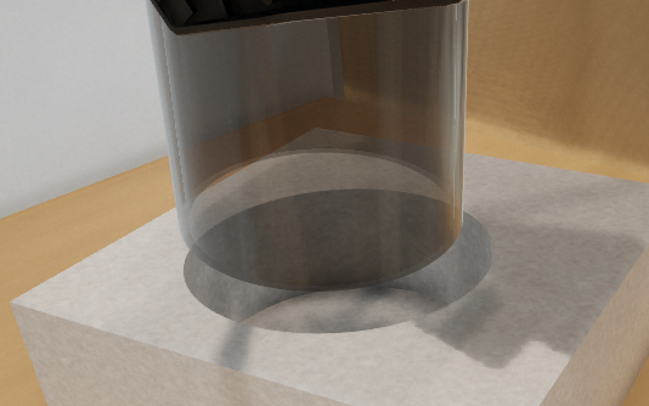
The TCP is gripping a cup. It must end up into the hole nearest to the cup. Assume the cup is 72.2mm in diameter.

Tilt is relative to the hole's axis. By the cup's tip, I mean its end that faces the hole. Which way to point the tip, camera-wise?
Toward the camera.

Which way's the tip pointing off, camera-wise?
Away from the camera.

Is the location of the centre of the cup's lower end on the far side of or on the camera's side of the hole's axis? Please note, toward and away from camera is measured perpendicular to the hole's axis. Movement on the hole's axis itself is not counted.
Far side

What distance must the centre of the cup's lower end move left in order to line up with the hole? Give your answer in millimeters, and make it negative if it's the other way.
-3.3

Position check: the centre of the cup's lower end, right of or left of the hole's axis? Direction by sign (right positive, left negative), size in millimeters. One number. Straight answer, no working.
-3.3

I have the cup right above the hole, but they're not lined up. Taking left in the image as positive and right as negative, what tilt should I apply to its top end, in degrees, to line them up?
3°

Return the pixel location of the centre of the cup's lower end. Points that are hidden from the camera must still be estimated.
(323, 211)

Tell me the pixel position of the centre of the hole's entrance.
(340, 250)

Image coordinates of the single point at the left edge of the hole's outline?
(183, 264)

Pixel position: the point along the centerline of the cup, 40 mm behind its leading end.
(314, 56)

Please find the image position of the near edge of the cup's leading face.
(330, 291)

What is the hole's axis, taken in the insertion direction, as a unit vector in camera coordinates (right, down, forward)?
[0.01, 0.81, 0.59]

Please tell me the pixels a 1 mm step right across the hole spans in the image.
4.0

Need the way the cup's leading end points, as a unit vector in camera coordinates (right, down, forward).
[-0.05, 0.75, 0.66]

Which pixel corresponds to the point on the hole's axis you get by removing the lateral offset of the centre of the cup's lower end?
(339, 235)

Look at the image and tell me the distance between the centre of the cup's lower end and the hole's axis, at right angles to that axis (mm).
14.8 mm
